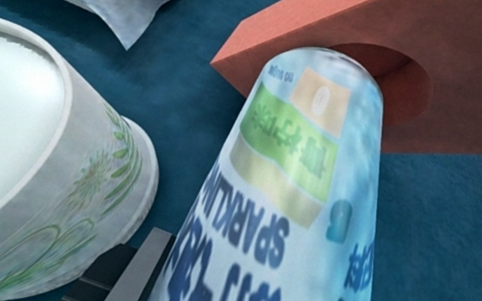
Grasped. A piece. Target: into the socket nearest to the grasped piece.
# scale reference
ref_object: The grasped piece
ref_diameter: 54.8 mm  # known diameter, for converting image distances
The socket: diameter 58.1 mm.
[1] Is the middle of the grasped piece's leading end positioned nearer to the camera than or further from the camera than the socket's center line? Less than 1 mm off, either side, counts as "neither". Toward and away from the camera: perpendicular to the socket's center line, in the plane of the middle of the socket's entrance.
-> nearer

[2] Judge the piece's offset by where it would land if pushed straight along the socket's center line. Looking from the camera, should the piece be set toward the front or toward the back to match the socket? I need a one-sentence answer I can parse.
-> It should be set toward the back.

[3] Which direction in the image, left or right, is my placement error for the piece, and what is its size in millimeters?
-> Left, 17 mm

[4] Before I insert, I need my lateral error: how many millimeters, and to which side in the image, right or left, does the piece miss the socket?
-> 17 mm, left

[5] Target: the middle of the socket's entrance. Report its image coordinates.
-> (358, 92)

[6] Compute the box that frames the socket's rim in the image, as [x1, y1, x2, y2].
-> [297, 43, 432, 126]

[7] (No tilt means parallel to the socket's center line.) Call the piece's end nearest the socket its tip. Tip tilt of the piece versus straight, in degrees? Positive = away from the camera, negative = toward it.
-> -2.3°

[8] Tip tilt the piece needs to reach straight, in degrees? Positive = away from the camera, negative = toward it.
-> +2.3°

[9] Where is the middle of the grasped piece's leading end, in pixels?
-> (320, 84)

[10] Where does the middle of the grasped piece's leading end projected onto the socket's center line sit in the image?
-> (357, 94)

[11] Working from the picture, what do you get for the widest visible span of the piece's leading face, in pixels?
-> 107 px

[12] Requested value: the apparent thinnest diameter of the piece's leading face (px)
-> 64 px

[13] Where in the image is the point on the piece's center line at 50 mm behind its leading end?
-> (288, 198)

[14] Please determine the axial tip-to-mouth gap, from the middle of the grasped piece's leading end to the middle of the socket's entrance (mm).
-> 1 mm
